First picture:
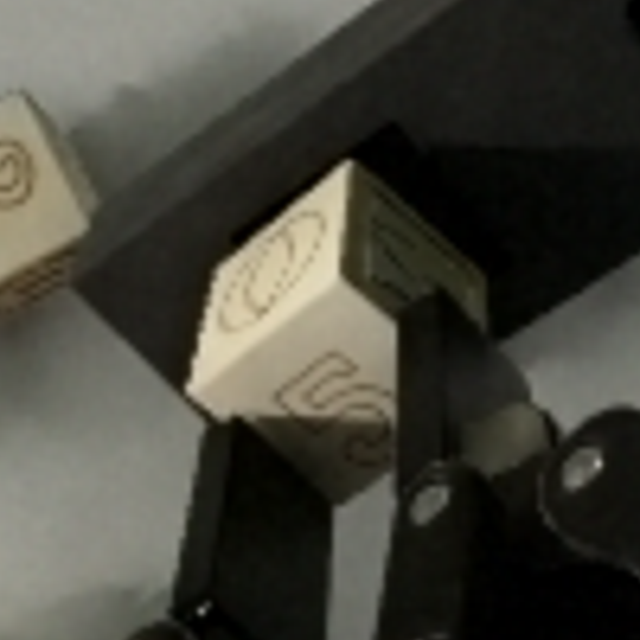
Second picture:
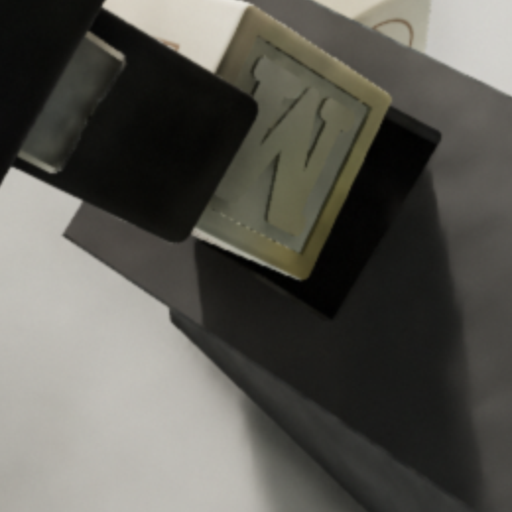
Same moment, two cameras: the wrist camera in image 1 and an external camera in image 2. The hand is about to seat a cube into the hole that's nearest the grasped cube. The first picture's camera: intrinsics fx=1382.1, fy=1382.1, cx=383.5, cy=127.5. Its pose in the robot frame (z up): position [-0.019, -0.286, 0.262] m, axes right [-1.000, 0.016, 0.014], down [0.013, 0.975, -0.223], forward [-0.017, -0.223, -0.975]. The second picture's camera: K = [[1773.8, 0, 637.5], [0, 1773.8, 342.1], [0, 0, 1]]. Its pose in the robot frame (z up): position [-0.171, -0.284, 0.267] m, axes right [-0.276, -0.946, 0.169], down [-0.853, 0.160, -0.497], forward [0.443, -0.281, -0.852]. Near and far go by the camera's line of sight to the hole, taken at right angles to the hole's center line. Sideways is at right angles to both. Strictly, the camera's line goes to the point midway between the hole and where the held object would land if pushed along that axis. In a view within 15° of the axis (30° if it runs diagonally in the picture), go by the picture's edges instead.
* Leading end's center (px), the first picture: (350, 271)
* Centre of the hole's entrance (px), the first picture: (373, 250)
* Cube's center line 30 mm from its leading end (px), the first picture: (337, 399)
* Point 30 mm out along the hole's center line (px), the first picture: (373, 357)
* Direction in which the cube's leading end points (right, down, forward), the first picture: [0.04, -0.49, 0.87]
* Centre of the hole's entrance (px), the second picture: (314, 187)
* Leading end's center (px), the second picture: (286, 166)
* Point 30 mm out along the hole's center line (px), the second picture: (181, 102)
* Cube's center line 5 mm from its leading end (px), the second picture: (263, 153)
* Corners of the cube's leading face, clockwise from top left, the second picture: (266, 57), (397, 97), (308, 284), (182, 231)
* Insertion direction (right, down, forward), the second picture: [0.44, 0.31, 0.84]
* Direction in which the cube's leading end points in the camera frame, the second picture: [0.53, 0.31, 0.79]
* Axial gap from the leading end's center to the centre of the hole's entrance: 3.1 mm
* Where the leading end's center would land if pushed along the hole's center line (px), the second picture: (298, 174)
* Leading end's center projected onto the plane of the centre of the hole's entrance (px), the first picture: (350, 262)
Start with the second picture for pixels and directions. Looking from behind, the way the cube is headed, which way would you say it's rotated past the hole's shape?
Counterclockwise.
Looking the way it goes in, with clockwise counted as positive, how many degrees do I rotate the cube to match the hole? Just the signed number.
+6.3
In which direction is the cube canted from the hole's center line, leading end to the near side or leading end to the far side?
Near side
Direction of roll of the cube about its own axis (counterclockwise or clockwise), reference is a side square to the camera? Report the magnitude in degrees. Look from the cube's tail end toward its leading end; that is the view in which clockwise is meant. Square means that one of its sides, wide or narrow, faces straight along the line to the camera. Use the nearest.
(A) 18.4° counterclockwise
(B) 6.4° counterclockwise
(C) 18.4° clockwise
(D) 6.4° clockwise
B
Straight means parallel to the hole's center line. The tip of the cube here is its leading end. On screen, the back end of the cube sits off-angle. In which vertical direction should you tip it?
Up
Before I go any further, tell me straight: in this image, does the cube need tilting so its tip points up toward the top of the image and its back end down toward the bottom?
No
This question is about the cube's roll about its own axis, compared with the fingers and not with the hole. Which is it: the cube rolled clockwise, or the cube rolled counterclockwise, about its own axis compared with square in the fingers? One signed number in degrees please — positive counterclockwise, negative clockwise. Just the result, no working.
6.9
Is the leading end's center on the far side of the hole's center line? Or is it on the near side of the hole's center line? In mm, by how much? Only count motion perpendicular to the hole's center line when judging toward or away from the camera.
Far side, 4.1 mm
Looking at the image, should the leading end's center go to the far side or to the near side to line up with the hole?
Near side
